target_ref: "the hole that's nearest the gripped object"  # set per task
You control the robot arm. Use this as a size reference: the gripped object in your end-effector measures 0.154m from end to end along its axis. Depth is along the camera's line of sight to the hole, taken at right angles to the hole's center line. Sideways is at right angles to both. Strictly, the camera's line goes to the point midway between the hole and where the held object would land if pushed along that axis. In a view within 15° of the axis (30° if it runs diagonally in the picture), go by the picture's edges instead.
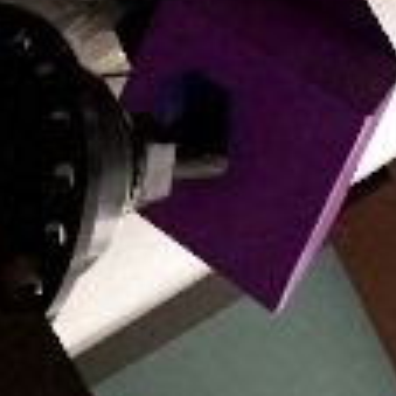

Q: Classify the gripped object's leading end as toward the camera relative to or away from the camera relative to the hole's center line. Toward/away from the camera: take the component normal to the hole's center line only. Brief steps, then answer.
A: Leading end at [213, 155], hole at [196, 110]
Gap along the axis ≈ 6.6 mm
Pushed straight in, it lands at [228, 141]
Its miss has a component of 8.3 px toward the camera
Scale that way ≈ 4.83 px/mm
Offset = 8.3 / 4.83 = 1.7 mm
Final answer: toward

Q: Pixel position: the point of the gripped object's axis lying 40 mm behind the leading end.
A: [48, 168]

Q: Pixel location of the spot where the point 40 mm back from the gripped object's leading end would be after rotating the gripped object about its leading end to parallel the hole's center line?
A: [89, 271]
